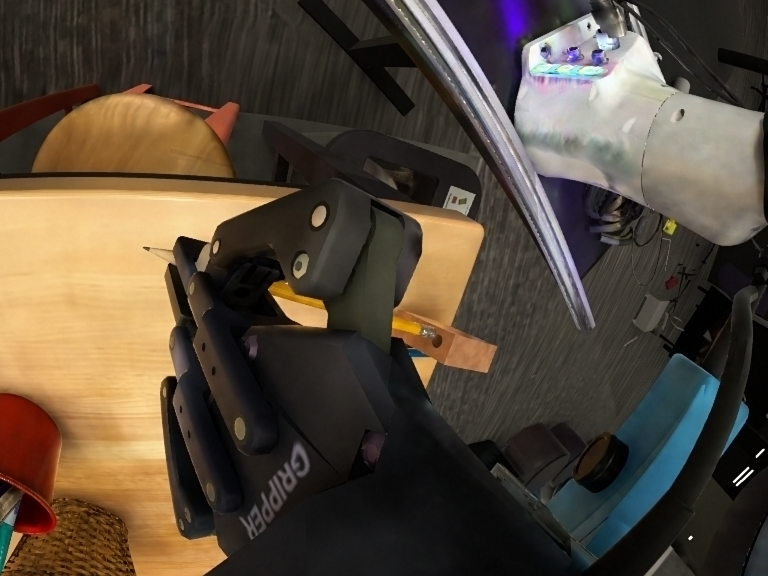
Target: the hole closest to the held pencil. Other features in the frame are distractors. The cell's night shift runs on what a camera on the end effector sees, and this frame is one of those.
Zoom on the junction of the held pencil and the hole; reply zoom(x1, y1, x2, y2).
zoom(380, 270, 480, 370)
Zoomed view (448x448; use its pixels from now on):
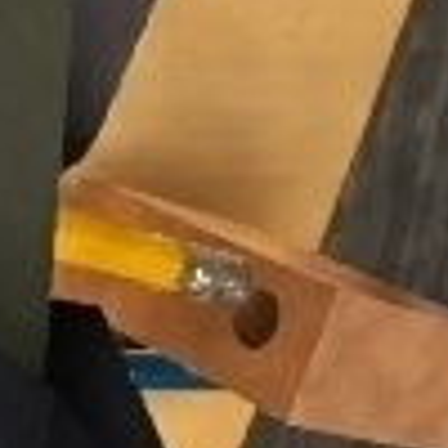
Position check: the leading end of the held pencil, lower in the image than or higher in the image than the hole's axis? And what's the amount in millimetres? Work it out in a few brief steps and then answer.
Leading end at [231, 282], hole at [256, 318]
Gap along the axis ≈ 10.0 mm
Pushed straight in, it lands at [278, 295]
Its miss has a component of 28.2 px up in the image
Scale that way ≈ 6.62 px/mm
Offset = 28.2 / 6.62 = 4.3 mm
Answer: higher, 4.3 mm
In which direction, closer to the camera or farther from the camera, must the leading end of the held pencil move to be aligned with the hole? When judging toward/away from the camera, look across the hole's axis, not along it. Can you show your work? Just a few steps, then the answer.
Leading end at [231, 282], hole at [256, 318]
Gap along the axis ≈ 10.0 mm
Pushed straight in, it lands at [278, 295]
Its miss has a component of 14.6 px closer to the camera
Scale that way ≈ 4.66 px/mm
Offset = 14.6 / 4.66 = 3.1 mm
Answer: farther
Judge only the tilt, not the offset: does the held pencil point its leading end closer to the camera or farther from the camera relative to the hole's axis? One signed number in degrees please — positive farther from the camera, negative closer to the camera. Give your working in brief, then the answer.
If it were straight, the held pencil would be seen about 46° from end-on
It's seen about 42° from end-on
Its back end leans 46 - 42 = 4° closer to the camera, so its leading end points farther from the camera
Answer: 4
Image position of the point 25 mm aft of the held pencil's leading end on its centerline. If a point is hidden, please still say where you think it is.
[113, 250]
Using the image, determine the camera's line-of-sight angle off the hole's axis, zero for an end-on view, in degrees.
45°
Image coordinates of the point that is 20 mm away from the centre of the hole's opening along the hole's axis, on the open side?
[161, 293]
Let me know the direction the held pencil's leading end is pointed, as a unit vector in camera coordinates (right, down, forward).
[0.73, 0.26, 0.63]
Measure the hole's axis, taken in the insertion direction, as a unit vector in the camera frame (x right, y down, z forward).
[0.78, 0.27, 0.57]
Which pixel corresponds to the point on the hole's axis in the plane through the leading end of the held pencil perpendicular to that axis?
[210, 306]
